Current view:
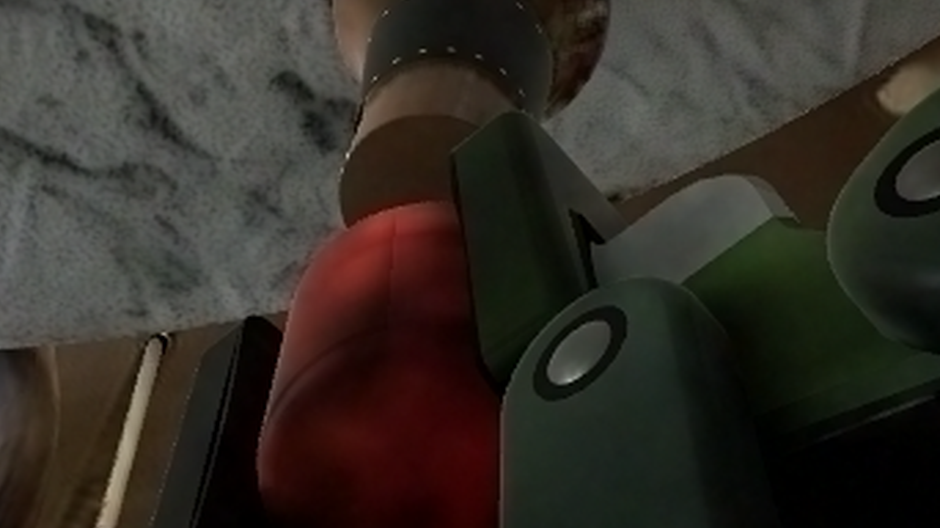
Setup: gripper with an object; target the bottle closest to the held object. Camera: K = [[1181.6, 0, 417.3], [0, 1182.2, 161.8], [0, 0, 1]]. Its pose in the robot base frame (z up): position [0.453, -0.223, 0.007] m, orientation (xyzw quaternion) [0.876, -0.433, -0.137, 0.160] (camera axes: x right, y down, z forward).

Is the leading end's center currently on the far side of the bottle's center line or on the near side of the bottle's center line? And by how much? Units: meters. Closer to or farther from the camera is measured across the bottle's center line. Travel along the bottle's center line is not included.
Near side, 0.0041 m
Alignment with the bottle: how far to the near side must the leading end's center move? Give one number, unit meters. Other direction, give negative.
-0.0041
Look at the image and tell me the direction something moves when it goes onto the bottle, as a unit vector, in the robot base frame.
[0.00, 0.00, -1.00]
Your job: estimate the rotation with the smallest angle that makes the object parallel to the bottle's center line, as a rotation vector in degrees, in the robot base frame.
[-6, -4, 0]
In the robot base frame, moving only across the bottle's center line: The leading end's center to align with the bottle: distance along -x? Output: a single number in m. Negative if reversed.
0.0051
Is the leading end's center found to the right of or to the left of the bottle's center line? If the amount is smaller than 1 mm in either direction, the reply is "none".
Right
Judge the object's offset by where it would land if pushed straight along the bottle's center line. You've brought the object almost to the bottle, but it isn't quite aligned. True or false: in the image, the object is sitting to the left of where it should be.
False
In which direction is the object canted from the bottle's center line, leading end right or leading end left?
Left
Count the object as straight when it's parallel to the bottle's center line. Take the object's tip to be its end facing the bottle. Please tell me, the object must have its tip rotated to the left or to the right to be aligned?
To the right.
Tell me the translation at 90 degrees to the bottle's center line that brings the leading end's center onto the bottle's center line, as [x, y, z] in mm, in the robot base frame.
[-5.1, 1.0, 0.0]
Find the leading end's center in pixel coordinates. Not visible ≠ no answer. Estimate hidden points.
[437, 334]
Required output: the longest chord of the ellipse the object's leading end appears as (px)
297 px
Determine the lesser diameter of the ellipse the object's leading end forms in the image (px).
254 px
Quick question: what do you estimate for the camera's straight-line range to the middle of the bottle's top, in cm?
13.5 cm
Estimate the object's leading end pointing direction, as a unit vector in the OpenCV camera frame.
[-0.01, -0.41, 0.91]
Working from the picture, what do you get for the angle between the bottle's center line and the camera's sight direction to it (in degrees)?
26°
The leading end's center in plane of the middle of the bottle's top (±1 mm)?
No
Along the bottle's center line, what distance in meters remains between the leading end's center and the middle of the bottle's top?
0.0339 m
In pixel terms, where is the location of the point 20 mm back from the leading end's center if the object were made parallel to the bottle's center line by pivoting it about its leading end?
[412, 484]
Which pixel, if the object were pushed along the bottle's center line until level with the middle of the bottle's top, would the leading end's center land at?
[463, 173]
